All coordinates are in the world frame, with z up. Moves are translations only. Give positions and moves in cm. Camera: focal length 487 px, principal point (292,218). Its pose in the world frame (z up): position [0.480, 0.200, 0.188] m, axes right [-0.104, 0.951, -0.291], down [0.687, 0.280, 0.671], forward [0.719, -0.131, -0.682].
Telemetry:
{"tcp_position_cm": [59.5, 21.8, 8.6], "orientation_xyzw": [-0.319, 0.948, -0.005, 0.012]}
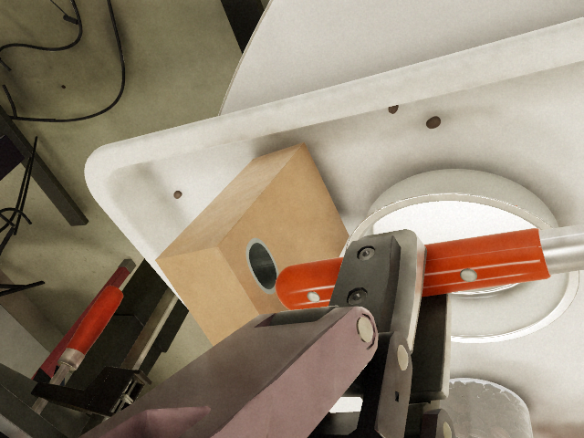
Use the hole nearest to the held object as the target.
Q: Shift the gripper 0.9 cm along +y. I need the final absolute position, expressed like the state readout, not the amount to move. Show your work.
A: Now at [59.5, 21.8, 8.6]
Move by [0.0, 0.9, 0.0]
x: 59.5 + 0.0 = 59.5
y: 21.8 + 0.9 = 22.7
z: 8.6 + 0.0 = 8.6
Answer: [59.5, 22.7, 8.6]
